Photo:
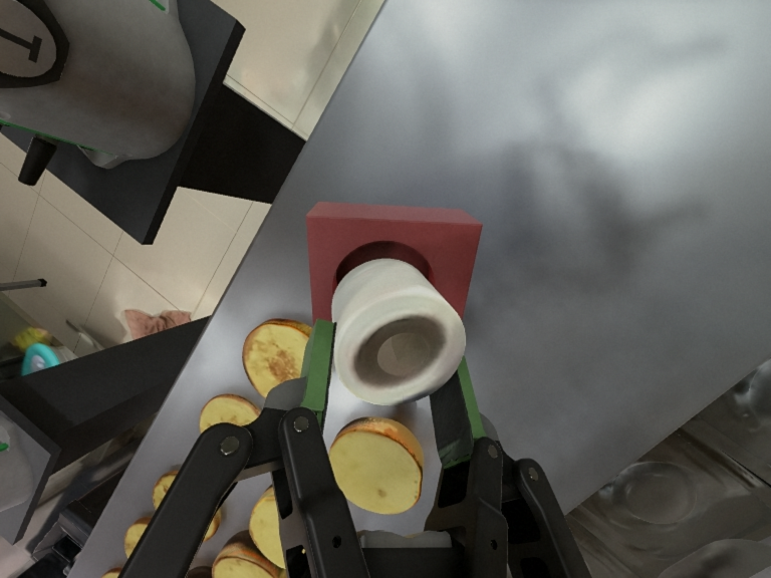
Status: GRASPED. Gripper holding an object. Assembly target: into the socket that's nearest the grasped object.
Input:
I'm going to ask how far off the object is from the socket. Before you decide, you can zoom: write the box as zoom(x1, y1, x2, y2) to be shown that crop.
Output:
zoom(280, 160, 490, 370)
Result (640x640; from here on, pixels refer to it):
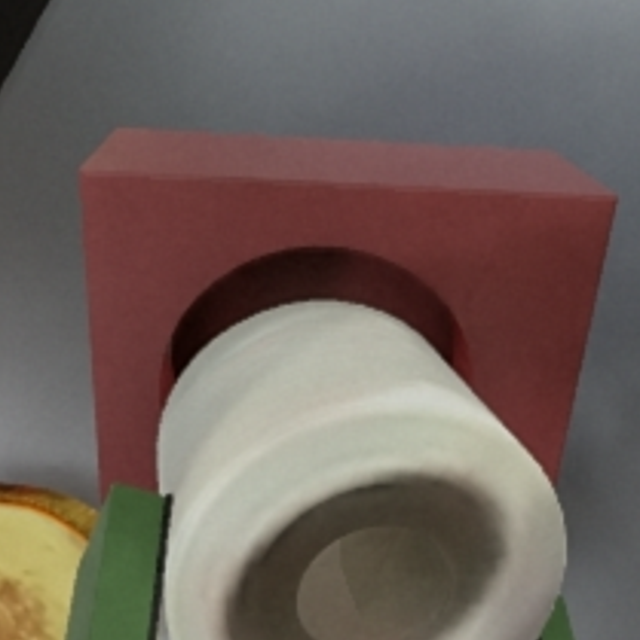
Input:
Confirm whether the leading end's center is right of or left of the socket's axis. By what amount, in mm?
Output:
left, 1.7 mm
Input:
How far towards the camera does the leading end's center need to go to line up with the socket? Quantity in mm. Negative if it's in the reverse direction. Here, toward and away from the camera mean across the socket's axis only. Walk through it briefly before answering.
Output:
Leading end at [313, 446], socket at [317, 397]
Gap along the axis ≈ 8.7 mm
Pushed straight in, it lands at [311, 423]
Its miss has a component of 25.9 px farther from the camera
Scale that way ≈ 4.49 px/mm
Offset = 25.9 / 4.49 = 5.8 mm
Final answer: 5.8
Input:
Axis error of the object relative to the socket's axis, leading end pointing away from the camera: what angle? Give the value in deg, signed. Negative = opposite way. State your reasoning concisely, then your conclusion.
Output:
Leading end at [313, 446]
30 mm back along its center line: [348, 530]
If it were straight, that would be at [320, 542]
The difference has a component of 7.6 px closer to the camera
At about 5.17 px/mm, that's 7.6 / 5.17 = 1.5 mm
Its tail end leans asin(1.5 / 30) = 3° that way, so its leading end points farther from the camera
Final answer: 3
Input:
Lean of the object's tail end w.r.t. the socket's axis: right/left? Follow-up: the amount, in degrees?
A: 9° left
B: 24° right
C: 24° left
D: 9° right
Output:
D
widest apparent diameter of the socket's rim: 314 px
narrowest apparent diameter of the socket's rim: 278 px
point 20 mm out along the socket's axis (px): [322, 449]
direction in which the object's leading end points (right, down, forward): [-0.19, -0.39, 0.90]
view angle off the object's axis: 29°
